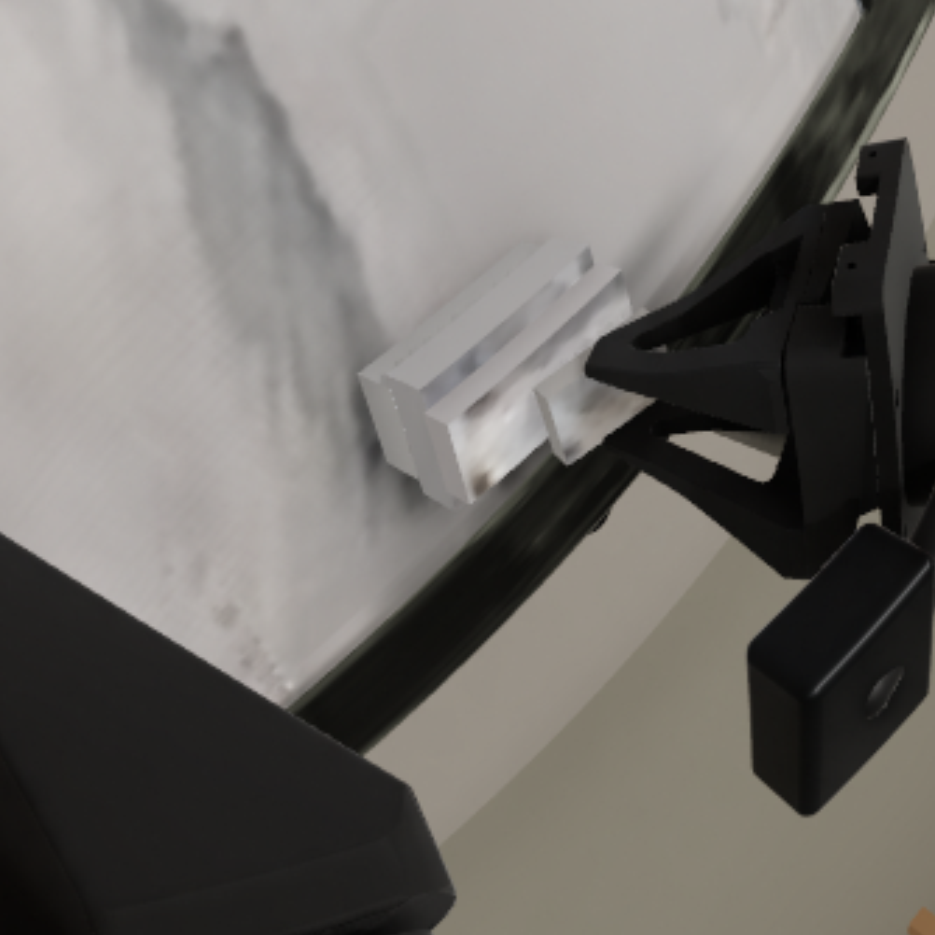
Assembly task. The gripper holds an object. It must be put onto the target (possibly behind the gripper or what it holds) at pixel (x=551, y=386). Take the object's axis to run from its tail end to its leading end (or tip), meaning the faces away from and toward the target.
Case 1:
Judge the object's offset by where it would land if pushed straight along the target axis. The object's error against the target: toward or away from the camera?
Away

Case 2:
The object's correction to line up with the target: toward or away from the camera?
Toward

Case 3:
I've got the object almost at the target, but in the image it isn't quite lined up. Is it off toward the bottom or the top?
top

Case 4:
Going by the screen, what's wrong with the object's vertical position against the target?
It's high

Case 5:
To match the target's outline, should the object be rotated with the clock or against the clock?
with

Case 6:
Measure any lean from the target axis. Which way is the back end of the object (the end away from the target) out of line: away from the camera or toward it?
Toward it

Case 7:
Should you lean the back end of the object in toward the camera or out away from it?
away

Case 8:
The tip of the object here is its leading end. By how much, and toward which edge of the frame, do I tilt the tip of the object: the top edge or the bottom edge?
10° toward the bottom edge

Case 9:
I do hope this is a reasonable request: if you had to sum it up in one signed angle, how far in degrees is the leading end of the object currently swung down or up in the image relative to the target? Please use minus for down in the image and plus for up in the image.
+10°
